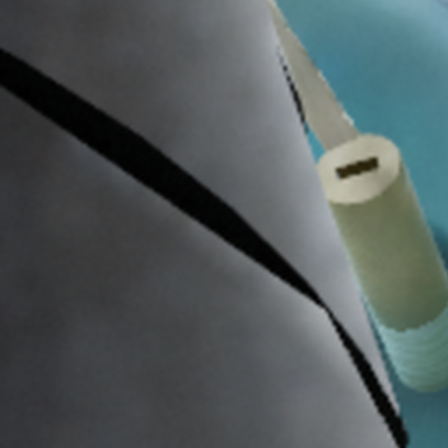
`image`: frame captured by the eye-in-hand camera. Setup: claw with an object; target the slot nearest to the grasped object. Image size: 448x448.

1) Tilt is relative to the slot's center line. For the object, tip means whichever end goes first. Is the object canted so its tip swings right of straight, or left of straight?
Right
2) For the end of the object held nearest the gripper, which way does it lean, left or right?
left
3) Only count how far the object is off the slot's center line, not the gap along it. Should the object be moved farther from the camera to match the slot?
No
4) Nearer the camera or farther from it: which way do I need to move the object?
Nearer the camera.
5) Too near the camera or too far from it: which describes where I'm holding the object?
Too far from it.
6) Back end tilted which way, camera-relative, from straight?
Away from the camera.
